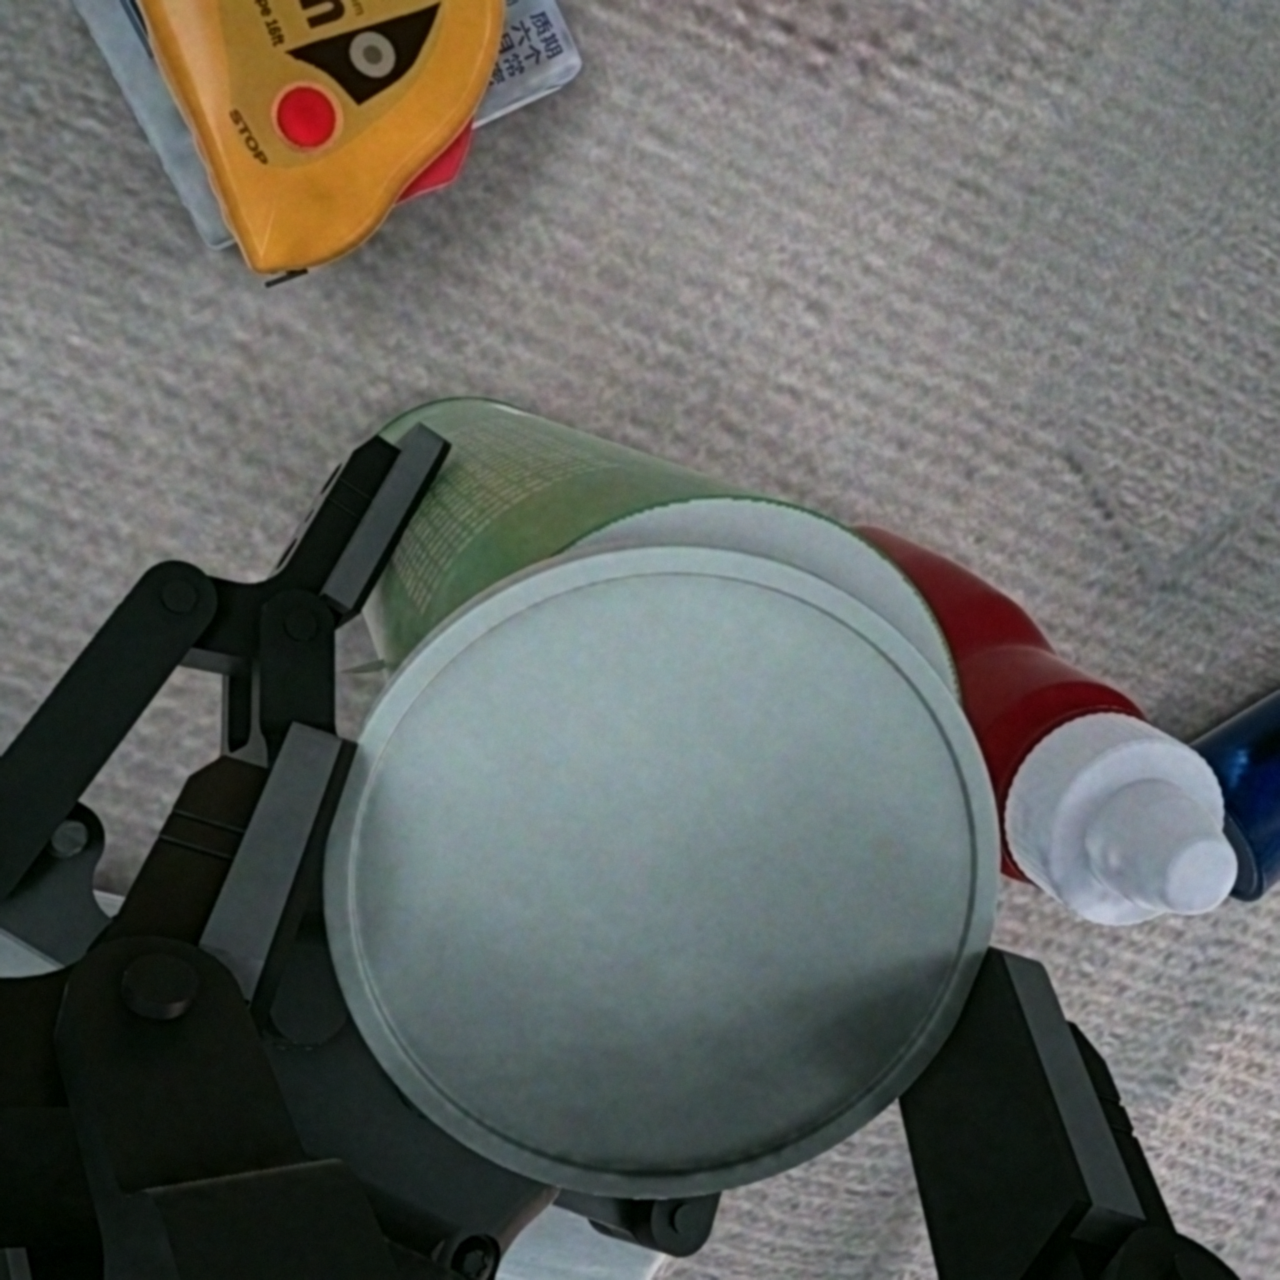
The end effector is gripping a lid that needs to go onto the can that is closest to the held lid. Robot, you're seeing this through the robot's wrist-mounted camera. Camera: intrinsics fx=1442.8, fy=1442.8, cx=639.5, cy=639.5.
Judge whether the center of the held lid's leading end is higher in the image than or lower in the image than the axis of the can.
lower
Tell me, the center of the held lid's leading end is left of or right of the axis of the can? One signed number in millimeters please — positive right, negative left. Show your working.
Leading end at (660, 860), can at (712, 771)
Gap along the axis ≈ 17.2 mm
Pushed straight on, it lands at (620, 806)
Its miss has a component of 92.3 px left
Scale that way ≈ 8.14 px/mm
Offset = 92.3 / 8.14 = 11.3 mm
Answer: -11.3
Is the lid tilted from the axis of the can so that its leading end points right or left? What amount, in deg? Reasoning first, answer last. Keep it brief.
Leading end at (660, 860)
10 mm back along its center line: (671, 892)
If it were straight, that would be at (688, 897)
The difference has a component of 16.0 px left
At about 9.65 px/mm, that's 16.0 / 9.65 = 1.7 mm
Its back end leans asin(1.7 / 10) = 10° that way, so its leading end points right
Answer: right, 10°
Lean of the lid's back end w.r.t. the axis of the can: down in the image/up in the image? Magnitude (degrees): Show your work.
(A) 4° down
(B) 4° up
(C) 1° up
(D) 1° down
Leading end at (660, 860)
10 mm back along its center line: (671, 892)
If it were straight, that would be at (688, 897)
The difference has a component of 6.1 px up in the image
At about 9.32 px/mm, that's 6.1 / 9.32 = 0.7 mm
Its back end leans asin(0.7 / 10) = 4° that way, so its leading end points down in the image
Answer: B
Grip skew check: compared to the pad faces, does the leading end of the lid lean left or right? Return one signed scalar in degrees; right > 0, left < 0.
1
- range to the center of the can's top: 17.3 cm
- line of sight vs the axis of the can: 26°
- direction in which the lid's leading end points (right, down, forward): [-0.10, -0.17, 0.98]
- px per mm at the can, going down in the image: 8.0
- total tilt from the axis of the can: 10°
